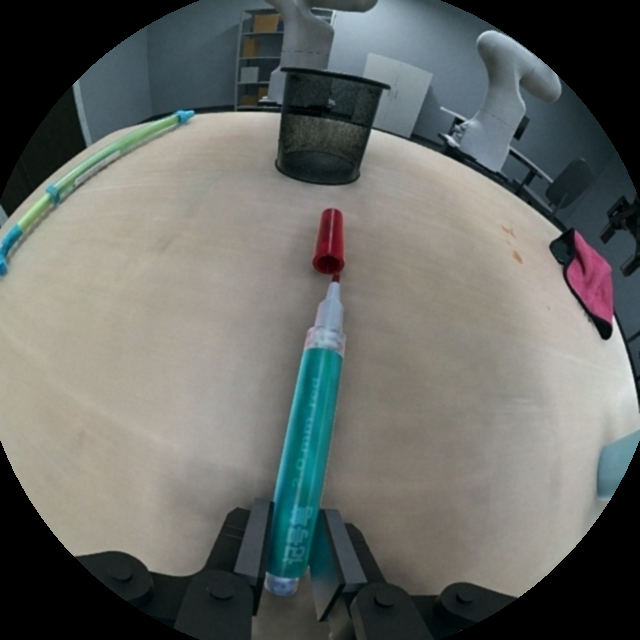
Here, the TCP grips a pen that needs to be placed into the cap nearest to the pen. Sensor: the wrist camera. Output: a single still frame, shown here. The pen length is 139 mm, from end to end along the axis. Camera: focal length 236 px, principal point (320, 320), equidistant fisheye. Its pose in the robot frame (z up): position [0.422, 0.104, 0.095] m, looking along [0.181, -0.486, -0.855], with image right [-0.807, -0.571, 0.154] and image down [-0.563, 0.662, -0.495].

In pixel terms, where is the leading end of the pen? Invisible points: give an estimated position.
(336, 274)
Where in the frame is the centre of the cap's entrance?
(328, 264)
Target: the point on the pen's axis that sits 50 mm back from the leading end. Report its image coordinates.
(320, 371)
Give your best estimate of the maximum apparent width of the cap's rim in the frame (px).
24 px
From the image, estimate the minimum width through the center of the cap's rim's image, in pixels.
16 px
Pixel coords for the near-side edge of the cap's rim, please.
(328, 255)
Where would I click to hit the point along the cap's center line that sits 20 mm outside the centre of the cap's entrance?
(325, 295)
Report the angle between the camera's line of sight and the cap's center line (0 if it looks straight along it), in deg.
46°
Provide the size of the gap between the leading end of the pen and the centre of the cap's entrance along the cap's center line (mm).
7 mm
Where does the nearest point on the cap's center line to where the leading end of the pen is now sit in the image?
(327, 274)
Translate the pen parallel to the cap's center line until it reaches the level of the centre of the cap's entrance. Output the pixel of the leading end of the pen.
(337, 264)
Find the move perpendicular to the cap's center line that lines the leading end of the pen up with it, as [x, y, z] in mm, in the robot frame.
[3.8, 2.3, -0.7]
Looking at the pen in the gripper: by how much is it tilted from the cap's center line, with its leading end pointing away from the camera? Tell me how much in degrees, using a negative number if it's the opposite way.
+1
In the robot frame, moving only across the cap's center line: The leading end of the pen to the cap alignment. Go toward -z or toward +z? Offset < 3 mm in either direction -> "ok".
ok
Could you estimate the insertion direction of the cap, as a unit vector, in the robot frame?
[0.51, -0.86, 0.01]
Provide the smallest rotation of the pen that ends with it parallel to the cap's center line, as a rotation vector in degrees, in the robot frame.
[-1, 0, 5]
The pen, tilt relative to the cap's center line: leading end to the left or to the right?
Right
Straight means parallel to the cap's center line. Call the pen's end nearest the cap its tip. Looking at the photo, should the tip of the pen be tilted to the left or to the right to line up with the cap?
To the left.
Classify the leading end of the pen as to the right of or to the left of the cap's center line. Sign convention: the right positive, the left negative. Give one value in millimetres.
+4
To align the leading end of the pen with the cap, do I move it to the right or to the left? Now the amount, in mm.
Left, 4 mm
